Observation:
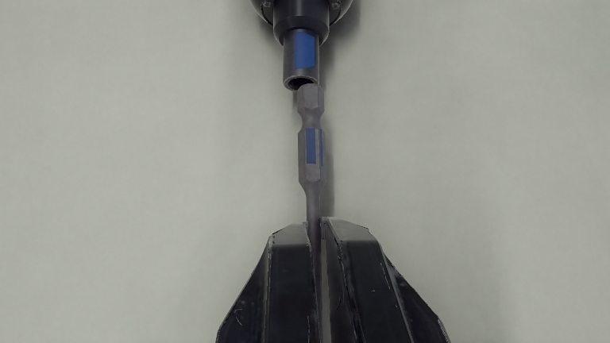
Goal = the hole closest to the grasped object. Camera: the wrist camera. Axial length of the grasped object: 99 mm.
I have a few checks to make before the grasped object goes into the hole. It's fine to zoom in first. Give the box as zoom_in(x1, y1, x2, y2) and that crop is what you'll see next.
zoom_in(220, 0, 430, 210)
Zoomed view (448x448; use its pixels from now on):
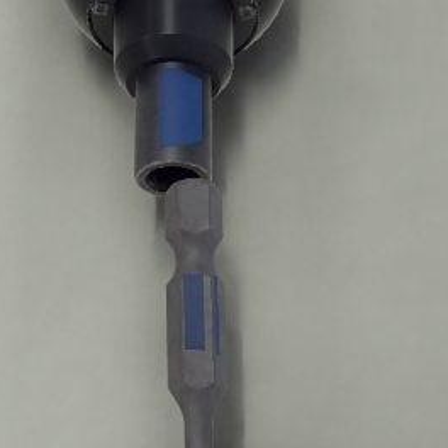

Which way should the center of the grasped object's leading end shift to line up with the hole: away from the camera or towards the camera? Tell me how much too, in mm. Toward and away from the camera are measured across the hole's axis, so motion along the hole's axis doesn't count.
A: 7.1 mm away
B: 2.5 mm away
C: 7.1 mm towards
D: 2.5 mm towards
A

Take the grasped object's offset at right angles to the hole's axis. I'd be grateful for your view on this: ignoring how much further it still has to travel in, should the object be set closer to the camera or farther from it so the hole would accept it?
farther

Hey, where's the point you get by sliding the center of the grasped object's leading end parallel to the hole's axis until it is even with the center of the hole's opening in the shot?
(192, 153)

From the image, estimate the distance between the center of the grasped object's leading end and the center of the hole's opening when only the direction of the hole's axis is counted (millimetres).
4.6 mm

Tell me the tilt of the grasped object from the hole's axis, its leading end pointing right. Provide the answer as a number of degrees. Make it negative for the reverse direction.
-1.1

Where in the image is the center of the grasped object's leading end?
(192, 186)

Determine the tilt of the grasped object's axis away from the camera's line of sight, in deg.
67.0 degrees

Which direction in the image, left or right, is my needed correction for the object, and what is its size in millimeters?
Left, 2.5 mm

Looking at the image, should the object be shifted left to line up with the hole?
Yes

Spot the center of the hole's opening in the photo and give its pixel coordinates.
(173, 180)

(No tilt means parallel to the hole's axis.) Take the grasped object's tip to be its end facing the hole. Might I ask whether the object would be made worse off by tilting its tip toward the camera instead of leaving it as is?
Yes

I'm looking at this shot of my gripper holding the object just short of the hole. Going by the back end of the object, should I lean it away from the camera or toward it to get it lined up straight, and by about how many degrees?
Toward the camera, 4.4°

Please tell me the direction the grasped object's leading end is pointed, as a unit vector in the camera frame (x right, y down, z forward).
[-0.02, -0.98, 0.21]

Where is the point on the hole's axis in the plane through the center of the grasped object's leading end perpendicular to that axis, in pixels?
(173, 212)
